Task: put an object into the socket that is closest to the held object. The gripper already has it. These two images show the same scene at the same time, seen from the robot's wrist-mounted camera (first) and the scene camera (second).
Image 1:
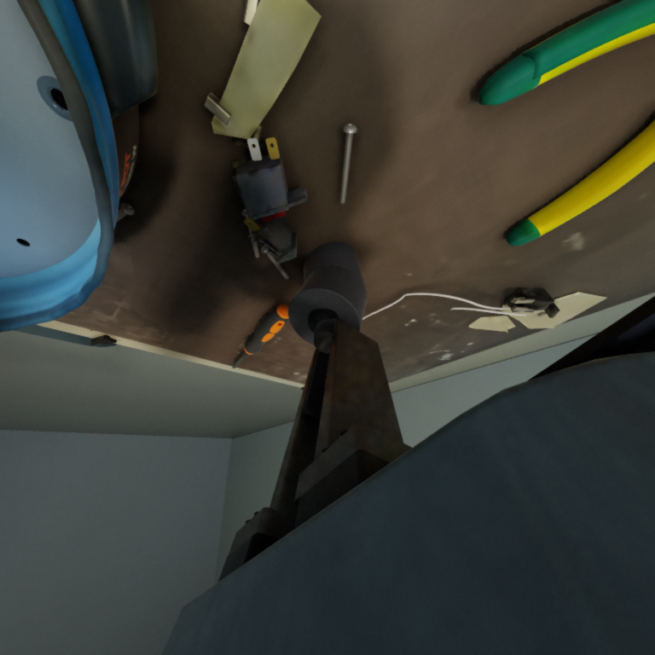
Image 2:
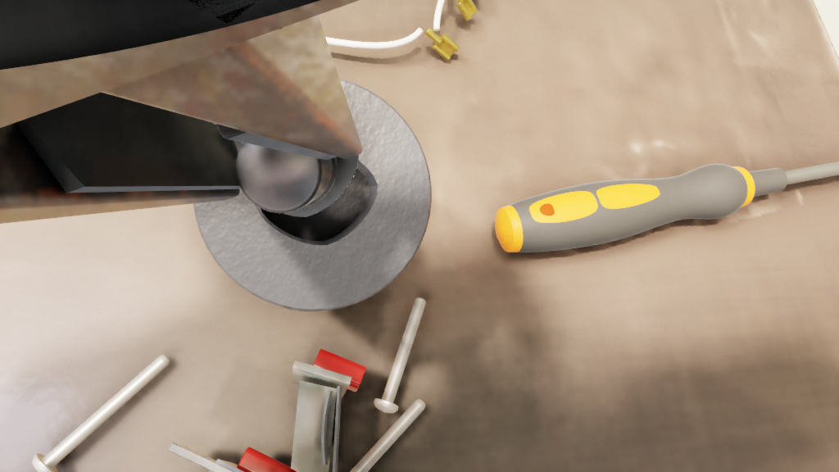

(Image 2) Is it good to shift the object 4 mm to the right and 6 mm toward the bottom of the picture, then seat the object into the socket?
No. Swing the object's back end 15° to the right and 8° toward the top of the picture, pivoting on its leading end. Then make that move, and guide it straight in.
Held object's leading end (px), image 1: [329, 332]
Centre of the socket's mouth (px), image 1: [322, 322]
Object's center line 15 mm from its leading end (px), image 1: [325, 343]
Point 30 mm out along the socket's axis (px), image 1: [308, 352]
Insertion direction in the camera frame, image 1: [0.26, -0.62, 0.74]
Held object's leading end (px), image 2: [297, 165]
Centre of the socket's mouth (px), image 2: [317, 194]
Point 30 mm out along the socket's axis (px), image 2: [324, 191]
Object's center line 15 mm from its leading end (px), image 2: [276, 171]
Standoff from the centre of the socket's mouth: 8 mm
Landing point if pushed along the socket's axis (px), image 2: [297, 167]
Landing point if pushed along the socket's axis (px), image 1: [332, 325]
